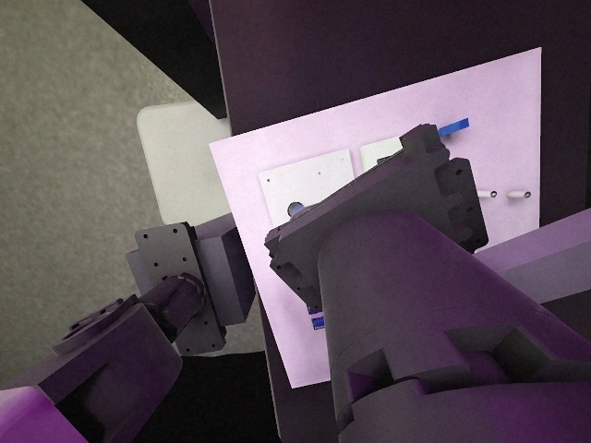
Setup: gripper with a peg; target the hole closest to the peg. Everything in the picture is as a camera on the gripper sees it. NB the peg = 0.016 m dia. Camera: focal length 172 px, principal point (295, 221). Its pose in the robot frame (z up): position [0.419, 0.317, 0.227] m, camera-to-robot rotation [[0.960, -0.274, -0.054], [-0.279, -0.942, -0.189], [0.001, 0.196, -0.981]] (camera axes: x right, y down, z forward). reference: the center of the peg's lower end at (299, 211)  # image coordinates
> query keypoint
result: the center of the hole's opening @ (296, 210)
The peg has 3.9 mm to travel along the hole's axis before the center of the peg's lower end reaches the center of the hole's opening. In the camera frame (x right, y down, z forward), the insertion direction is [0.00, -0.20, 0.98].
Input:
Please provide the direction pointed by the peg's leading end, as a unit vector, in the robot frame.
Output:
[-0.07, 0.20, -0.98]
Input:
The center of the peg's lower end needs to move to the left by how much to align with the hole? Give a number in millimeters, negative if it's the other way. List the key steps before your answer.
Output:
Leading end at (299, 211), hole at (296, 210)
Gap along the axis ≈ 3.9 mm
Pushed straight in, it lands at (299, 210)
Its miss has a component of 3.2 px to the right
Scale that way ≈ 0.81 px/mm
Offset = 3.2 / 0.81 = 4.0 mm
Answer: +4.0
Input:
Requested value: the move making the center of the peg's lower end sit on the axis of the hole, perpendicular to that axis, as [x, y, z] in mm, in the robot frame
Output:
[-3.7, 1.4, 0.0]
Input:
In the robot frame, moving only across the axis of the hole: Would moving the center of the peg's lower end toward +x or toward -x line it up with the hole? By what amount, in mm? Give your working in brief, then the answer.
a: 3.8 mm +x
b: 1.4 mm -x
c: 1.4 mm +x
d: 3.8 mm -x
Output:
Move to the right ≈ -4.0 mm, along [0.96, -0.28, 0.00]
Move toward the bottom of the picture ≈ -0.3 mm, along [-0.28, -0.96, 0.00]
x: -4.0 × 0.96 + -0.3 × -0.28 = -3.8 mm
Answer: d
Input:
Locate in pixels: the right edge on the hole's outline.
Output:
(303, 210)
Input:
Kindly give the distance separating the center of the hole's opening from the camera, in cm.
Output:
21.4 cm
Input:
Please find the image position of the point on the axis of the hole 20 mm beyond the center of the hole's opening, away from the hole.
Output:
(296, 213)
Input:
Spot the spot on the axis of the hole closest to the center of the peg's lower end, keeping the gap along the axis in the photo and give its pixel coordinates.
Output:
(296, 211)
